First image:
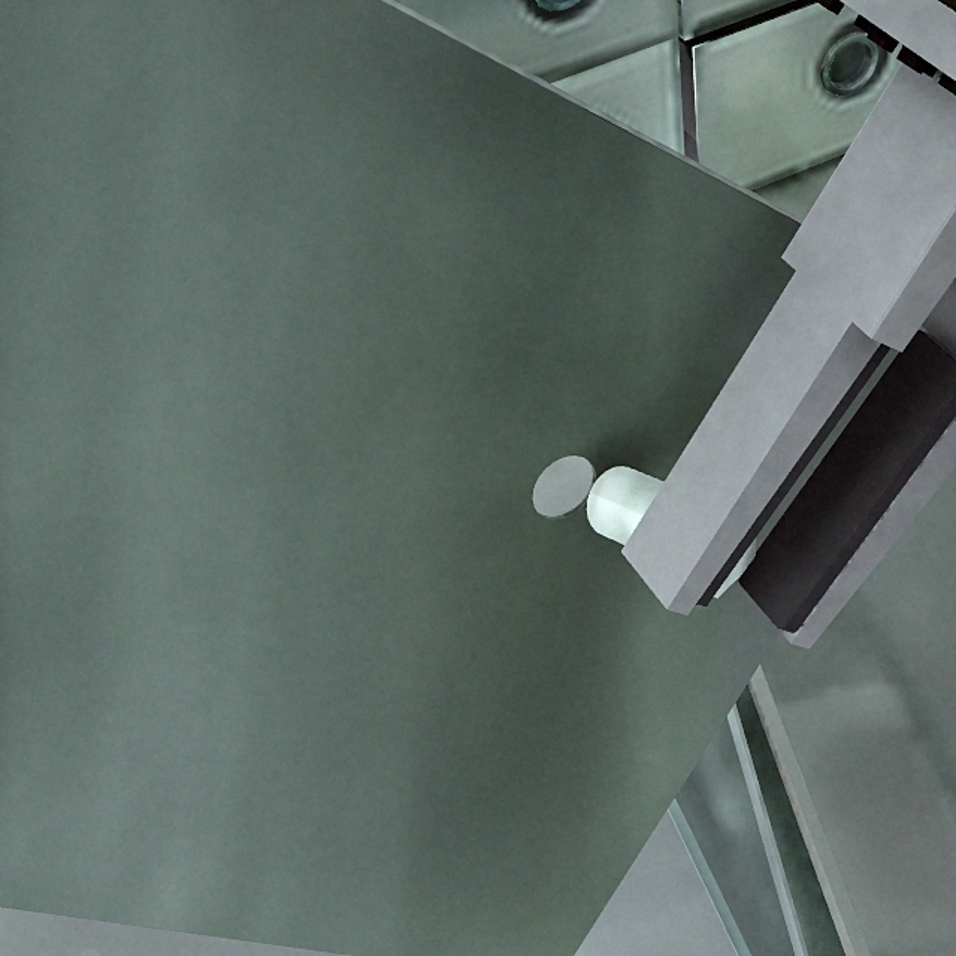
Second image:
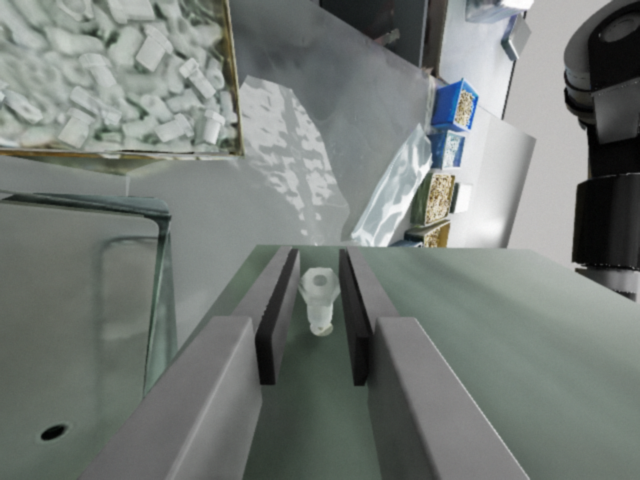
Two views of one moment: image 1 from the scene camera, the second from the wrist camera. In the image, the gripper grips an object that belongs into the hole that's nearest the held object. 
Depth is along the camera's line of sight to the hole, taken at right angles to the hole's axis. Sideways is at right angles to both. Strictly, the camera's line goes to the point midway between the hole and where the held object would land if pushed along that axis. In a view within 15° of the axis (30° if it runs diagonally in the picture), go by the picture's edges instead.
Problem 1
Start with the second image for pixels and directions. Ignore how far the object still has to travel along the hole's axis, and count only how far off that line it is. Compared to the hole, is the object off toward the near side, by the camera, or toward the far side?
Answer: Toward the near side, 3.7 mm.
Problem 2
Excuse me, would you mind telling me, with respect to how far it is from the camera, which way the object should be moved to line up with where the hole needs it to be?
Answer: Farther from the camera
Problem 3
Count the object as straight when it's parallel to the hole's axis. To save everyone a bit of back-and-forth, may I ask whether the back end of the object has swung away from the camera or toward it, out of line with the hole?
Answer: Toward
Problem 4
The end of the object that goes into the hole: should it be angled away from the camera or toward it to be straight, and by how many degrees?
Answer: Toward the camera, 14°
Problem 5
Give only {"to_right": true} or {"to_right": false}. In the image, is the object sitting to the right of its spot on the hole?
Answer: {"to_right": false}
